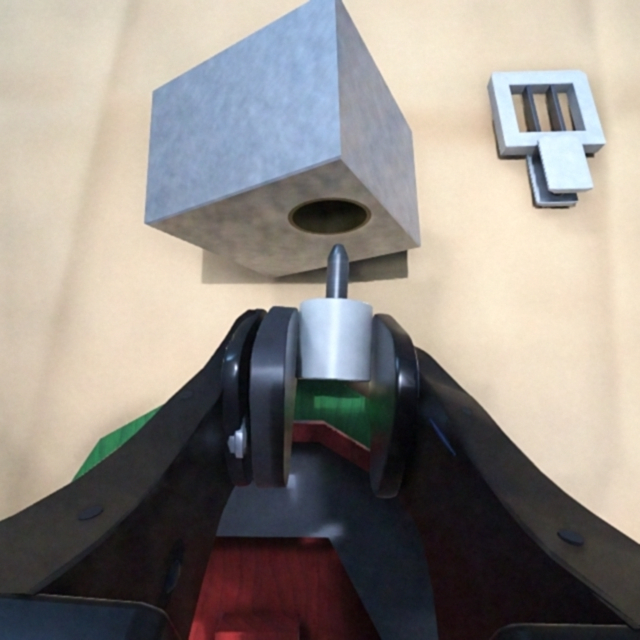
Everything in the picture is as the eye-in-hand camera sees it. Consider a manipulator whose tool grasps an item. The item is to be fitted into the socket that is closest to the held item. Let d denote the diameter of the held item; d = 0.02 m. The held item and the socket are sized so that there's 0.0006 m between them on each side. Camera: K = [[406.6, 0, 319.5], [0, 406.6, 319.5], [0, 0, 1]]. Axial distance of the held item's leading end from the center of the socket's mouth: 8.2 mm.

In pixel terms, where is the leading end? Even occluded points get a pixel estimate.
(338, 244)

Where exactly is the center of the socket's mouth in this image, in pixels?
(329, 218)

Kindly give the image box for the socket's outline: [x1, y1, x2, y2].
[292, 199, 366, 233]

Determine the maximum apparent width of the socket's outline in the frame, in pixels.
75 px

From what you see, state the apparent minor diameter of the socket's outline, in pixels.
33 px

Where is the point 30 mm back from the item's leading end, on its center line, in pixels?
(333, 352)

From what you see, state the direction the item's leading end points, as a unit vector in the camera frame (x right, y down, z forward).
[0.05, -0.99, 0.16]

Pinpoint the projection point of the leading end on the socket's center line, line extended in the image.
(330, 245)

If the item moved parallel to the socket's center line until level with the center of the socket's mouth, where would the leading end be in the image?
(337, 217)

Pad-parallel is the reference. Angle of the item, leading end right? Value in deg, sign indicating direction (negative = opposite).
-0.4

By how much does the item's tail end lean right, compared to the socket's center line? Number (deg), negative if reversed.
-4.5

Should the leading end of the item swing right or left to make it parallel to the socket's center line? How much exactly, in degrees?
left, 4.5°

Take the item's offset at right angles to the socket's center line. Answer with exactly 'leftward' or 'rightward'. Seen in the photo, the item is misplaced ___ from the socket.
rightward

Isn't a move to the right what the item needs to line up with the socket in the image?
No

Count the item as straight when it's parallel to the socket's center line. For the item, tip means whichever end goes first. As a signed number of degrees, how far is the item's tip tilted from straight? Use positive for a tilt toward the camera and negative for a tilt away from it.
+1.8°

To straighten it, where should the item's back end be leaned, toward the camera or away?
It should be leaned toward the camera.
